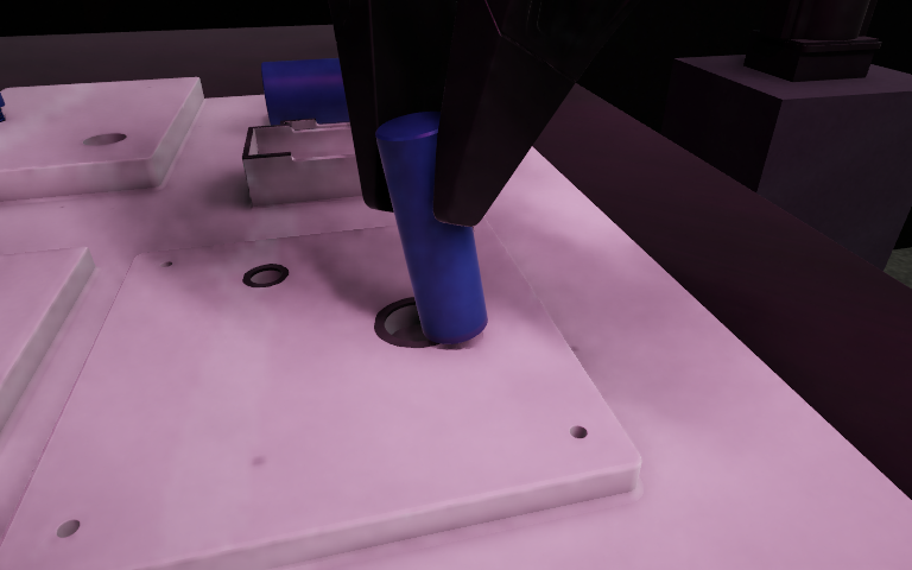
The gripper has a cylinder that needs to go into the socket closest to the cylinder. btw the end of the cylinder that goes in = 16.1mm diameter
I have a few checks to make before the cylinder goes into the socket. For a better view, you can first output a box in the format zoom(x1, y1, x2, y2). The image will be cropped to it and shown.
zoom(320, 130, 640, 450)
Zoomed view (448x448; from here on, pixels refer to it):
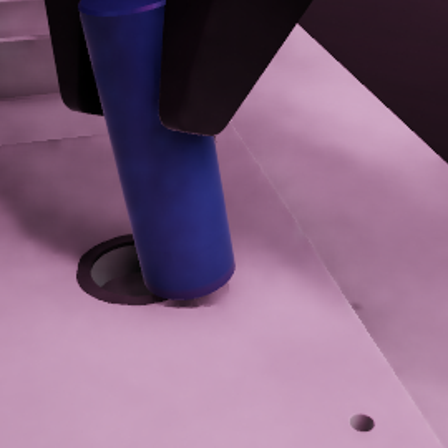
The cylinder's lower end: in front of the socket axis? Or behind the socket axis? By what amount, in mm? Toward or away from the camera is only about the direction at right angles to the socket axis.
In front, 4.6 mm
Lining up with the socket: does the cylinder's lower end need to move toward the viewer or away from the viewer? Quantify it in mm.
Away, 4.6 mm
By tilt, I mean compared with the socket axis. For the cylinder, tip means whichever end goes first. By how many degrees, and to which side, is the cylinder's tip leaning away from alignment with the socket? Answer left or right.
9 degrees, right
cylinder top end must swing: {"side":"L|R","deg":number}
{"side":"R","deg":9}
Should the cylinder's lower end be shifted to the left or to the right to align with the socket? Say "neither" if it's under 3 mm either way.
Left
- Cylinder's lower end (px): [189, 272]
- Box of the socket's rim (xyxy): [89, 240, 186, 296]
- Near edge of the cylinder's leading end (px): [192, 301]
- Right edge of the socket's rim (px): [186, 265]
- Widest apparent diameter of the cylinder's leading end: 93 px
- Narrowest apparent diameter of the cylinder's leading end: 54 px
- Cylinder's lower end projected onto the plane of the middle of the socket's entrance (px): [189, 280]
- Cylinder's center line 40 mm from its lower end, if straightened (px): [187, 51]
